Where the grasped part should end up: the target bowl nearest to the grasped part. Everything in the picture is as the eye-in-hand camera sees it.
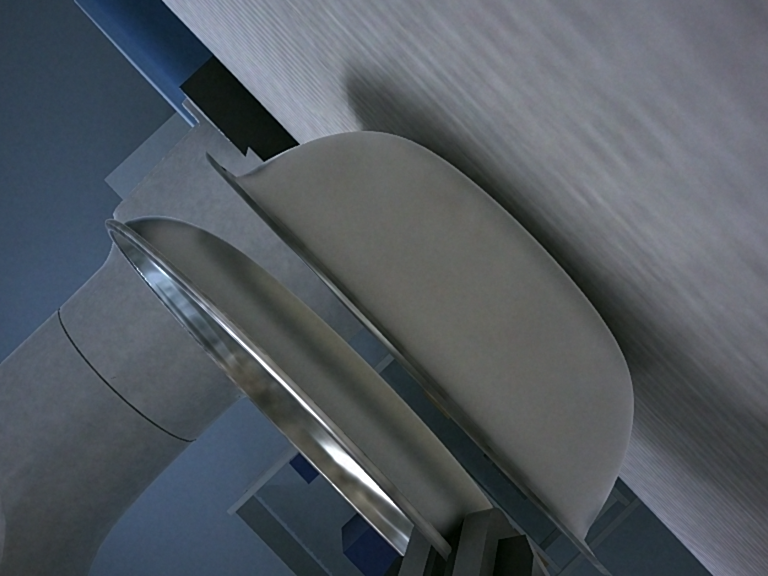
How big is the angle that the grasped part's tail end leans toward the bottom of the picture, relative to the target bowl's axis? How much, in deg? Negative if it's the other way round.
+1
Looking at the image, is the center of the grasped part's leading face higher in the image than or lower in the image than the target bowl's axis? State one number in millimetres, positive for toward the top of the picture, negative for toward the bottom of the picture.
+0.6
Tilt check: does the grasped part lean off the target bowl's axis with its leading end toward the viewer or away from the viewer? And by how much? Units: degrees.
Away, 11°
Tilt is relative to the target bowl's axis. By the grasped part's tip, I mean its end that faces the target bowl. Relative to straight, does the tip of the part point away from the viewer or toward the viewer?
away
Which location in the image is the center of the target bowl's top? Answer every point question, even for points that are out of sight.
[398, 359]
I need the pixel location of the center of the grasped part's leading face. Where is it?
[354, 398]
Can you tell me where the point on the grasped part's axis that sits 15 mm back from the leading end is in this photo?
[310, 442]
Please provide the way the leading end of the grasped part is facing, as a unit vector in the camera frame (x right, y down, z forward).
[0.70, -0.67, 0.24]
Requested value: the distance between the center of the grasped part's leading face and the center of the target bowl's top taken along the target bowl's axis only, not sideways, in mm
14.4 mm
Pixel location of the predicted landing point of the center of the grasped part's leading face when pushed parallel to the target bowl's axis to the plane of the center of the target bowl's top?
[396, 358]
